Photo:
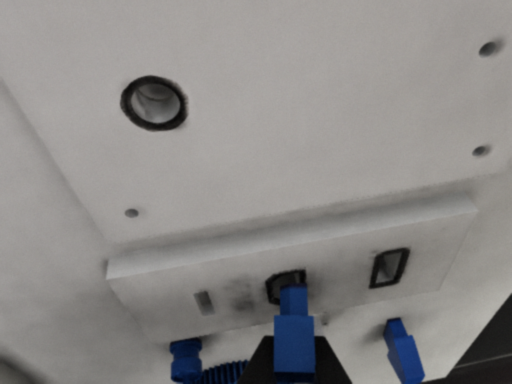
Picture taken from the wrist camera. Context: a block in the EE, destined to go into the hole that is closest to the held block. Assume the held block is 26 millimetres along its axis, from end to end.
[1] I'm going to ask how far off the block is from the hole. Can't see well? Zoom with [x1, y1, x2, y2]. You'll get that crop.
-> [220, 174, 430, 384]
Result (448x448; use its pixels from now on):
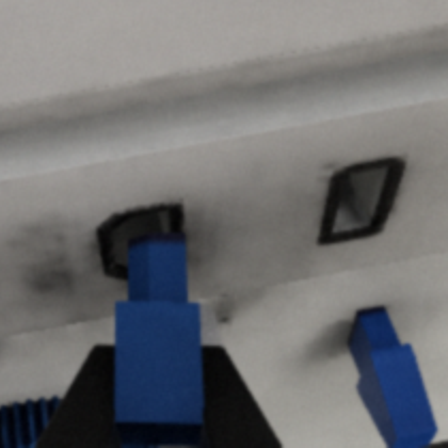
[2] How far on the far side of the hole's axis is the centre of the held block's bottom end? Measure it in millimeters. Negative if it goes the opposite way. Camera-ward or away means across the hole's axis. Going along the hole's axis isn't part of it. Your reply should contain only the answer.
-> -2.0
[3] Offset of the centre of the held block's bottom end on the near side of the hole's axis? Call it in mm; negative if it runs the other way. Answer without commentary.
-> +2.0
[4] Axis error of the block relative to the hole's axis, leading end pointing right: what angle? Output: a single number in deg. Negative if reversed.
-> +13
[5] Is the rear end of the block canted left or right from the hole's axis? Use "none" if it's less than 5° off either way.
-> Left
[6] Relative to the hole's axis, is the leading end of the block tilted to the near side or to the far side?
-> Near side
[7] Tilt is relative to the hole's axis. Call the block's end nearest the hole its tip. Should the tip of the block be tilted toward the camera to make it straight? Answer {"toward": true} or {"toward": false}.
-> {"toward": false}
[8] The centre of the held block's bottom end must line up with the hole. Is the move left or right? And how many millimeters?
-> Left, 1.8 mm
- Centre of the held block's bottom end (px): (156, 252)
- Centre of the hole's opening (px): (143, 244)
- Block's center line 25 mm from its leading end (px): (159, 424)
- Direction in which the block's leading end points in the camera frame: [0.04, -0.83, 0.56]
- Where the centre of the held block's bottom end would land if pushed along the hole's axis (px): (152, 235)
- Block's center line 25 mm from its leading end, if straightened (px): (196, 413)
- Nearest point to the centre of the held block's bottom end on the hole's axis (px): (147, 261)
